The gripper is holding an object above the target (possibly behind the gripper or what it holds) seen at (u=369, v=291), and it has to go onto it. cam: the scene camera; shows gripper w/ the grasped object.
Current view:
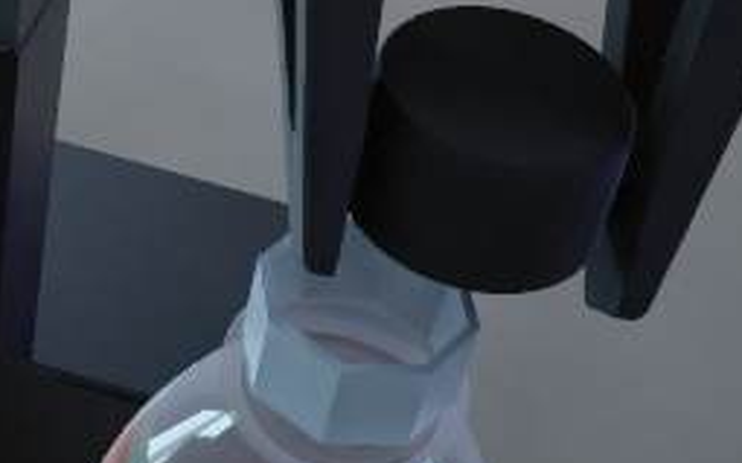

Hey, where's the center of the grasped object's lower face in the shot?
[470, 197]
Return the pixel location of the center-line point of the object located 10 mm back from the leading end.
[490, 127]
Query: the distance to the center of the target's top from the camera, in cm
21.6 cm
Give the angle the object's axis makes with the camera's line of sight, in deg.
53.6
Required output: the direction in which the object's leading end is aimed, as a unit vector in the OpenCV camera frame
[-0.12, 0.79, 0.60]
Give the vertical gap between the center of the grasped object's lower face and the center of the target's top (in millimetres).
15.6
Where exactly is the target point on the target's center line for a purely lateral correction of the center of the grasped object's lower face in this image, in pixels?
[396, 196]
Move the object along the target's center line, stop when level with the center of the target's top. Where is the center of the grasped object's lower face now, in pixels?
[440, 291]
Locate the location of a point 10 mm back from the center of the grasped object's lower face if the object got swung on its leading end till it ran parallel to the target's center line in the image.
[490, 131]
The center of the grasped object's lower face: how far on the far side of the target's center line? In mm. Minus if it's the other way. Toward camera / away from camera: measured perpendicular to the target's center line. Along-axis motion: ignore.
3.6
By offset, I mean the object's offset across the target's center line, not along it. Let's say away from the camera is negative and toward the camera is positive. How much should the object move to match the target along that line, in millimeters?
+3.6 mm
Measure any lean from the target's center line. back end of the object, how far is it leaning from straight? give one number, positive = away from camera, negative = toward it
+3.9°
